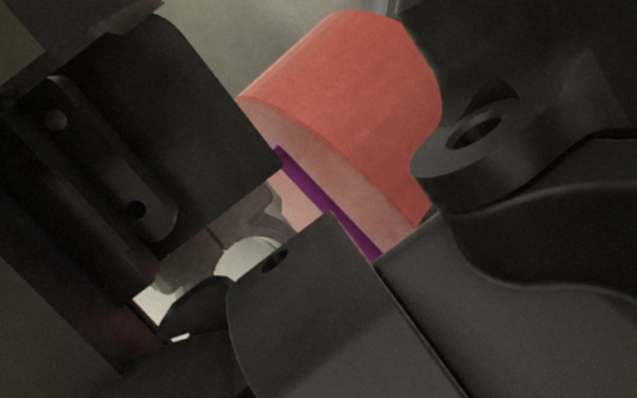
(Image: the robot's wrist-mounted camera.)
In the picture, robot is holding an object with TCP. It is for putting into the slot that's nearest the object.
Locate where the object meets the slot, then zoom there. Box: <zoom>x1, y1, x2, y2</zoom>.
<zoom>210, 0, 560, 350</zoom>
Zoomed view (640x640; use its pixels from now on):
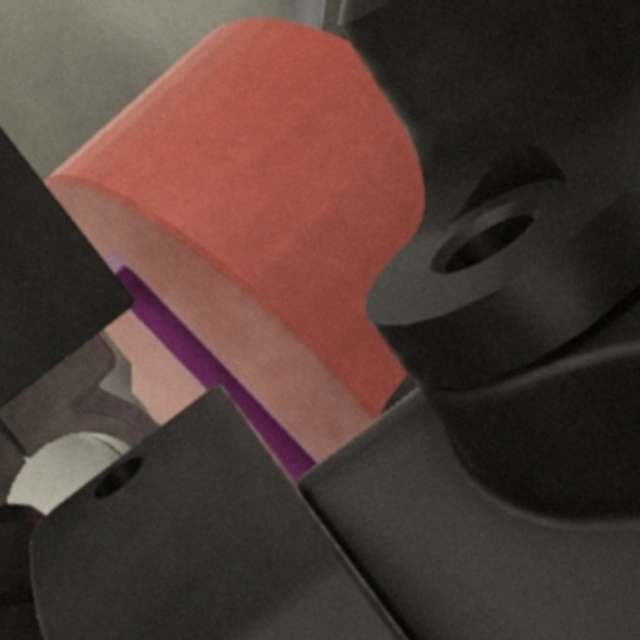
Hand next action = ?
Swing the object's tail end 9.9 degrees further from the camera, pivoting on its leading end. Roll it 14.2 degrees anticlockwise, as seen from its tail end. Shift the object 5.6 mm to the right and 4.5 mm nearer to the camera. Then push it straight in.
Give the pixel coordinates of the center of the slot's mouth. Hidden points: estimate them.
(236, 401)
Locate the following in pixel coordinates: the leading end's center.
(160, 425)
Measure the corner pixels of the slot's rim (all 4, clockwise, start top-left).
(124, 261), (378, 527), (333, 521), (106, 285)
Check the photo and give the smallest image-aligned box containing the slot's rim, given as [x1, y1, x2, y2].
[106, 261, 378, 527]
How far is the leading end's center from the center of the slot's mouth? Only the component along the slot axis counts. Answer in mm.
10.0 mm
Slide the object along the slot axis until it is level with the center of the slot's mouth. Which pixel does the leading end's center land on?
(205, 380)
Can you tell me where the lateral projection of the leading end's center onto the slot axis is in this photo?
(190, 447)
